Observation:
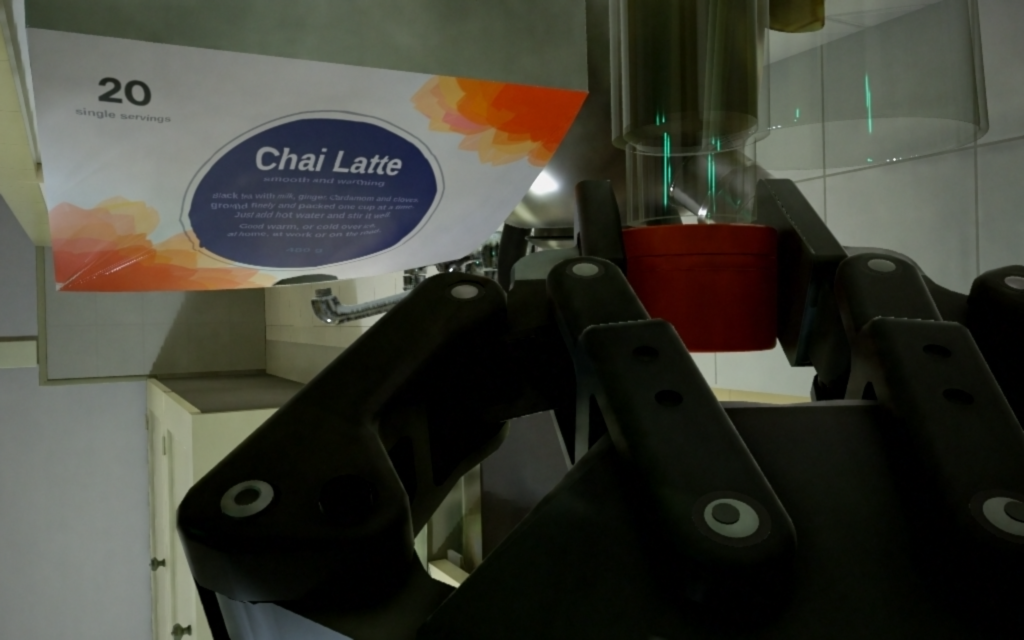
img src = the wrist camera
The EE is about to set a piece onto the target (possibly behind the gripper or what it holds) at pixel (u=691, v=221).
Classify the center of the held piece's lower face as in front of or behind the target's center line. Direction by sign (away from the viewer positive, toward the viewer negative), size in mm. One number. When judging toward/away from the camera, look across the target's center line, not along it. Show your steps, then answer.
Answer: Leading end at [690, 232], target at [691, 221]
Gap along the axis ≈ 3.1 mm
Pushed straight on, it lands at [690, 216]
Its miss has a component of 5.7 px toward the viewer
Scale that way ≈ 0.54 px/mm
Offset = 5.7 / 0.54 = 10.6 mm
=> -10.6
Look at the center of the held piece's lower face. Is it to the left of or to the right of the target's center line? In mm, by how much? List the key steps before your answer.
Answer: Leading end at [690, 232], target at [691, 221]
Gap along the axis ≈ 3.1 mm
Pushed straight on, it lands at [690, 216]
Its miss has a component of 0.5 px to the left
Scale that way ≈ 5.15 px/mm
Offset = 0.5 / 5.15 = 0.1 mm
=> left, 0.1 mm
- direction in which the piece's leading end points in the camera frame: [-0.01, -1.00, -0.01]
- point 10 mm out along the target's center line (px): [691, 270]
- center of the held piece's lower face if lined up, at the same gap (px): [691, 236]
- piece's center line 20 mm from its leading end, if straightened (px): [692, 336]
